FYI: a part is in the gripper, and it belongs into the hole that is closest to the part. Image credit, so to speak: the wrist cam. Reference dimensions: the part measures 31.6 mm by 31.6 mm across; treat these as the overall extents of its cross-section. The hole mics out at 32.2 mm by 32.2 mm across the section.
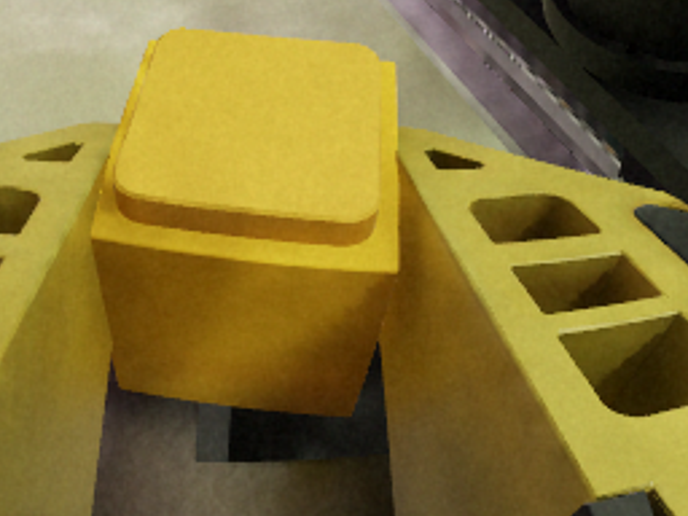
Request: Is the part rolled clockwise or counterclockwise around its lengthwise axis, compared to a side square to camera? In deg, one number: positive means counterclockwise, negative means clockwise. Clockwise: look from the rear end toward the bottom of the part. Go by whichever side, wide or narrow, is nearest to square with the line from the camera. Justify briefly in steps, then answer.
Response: Across its bottom, its midline runs from [142, 297] to [357, 321]
Square to the camera, that would run from [141, 305] to [357, 313]
So it's rolled about 5° clockwise
Answer: -5
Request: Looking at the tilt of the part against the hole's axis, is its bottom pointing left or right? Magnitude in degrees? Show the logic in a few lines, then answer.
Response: Bottom at [249, 312]
30 mm back along its center line: [254, 189]
If it were straight, that would be at [212, 186]
The difference has a component of 40.0 px right
At about 8.46 px/mm, that's 40.0 / 8.46 = 4.7 mm
Its rear end leans asin(4.7 / 30) = 9° that way, so its bottom points left
Answer: left, 9 degrees
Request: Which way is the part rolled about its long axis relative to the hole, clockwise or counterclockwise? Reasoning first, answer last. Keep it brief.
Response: Across its bottom, its midline runs from [142, 297] to [357, 321]
Matched to the hole, that would run from [141, 306] to [357, 313]
So it's rolled about 6° clockwise
Answer: clockwise
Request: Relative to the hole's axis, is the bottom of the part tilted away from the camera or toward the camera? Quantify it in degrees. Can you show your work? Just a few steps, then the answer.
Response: If it were straight, the part would be seen about 32° from end-on
It's seen about 30° from end-on
Its rear end leans 32 - 30 = 2° toward the camera, so its bottom points away from the camera
Answer: away, 2 degrees
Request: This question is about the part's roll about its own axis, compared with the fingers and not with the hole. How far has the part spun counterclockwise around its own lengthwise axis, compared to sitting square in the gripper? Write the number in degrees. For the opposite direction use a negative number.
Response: -7
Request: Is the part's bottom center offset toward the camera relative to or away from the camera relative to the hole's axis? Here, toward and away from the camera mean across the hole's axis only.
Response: away
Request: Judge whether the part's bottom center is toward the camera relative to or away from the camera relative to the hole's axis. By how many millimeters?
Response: away, 8.7 mm
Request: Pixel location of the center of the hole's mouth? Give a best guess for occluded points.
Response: [314, 358]
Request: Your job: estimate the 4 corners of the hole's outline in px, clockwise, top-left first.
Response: [209, 275], [415, 258], [440, 447], [194, 462]
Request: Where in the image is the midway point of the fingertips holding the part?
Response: [252, 158]
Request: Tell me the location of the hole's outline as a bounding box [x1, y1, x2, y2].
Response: [194, 258, 440, 462]
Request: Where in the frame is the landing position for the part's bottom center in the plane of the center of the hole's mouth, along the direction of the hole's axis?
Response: [252, 322]
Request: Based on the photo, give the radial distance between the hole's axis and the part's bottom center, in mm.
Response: 11.4 mm
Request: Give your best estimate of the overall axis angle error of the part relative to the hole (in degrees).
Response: 10 degrees
